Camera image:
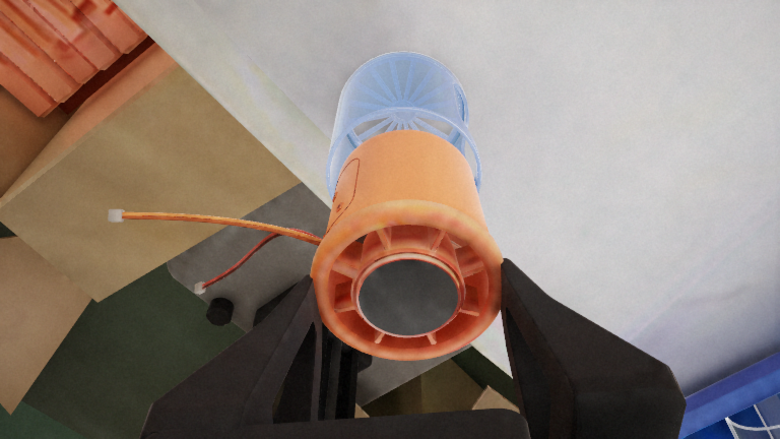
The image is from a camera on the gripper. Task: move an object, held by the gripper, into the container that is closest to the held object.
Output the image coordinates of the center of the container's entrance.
[403, 178]
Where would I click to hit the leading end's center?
[405, 191]
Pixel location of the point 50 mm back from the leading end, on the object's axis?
[407, 279]
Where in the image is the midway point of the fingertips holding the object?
[407, 282]
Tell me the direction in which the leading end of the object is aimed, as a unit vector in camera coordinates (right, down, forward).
[0.01, -0.56, 0.83]
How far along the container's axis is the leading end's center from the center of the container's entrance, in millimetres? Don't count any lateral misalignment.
1.7 mm
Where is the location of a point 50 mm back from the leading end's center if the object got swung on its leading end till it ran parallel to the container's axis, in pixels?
[407, 282]
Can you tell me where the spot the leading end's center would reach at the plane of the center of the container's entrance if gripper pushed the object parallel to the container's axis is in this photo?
[405, 188]
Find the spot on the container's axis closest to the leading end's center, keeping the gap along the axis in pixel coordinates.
[403, 181]
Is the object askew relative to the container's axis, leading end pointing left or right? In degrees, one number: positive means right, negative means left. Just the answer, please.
-0.2
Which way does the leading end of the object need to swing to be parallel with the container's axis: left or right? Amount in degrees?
right, 0.2°
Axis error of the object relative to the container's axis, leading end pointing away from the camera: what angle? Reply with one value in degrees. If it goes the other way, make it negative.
1.4
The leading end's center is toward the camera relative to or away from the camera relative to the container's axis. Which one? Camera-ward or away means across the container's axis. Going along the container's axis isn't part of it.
away
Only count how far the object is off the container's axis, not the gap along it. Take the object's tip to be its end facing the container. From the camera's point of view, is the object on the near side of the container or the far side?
The far side.
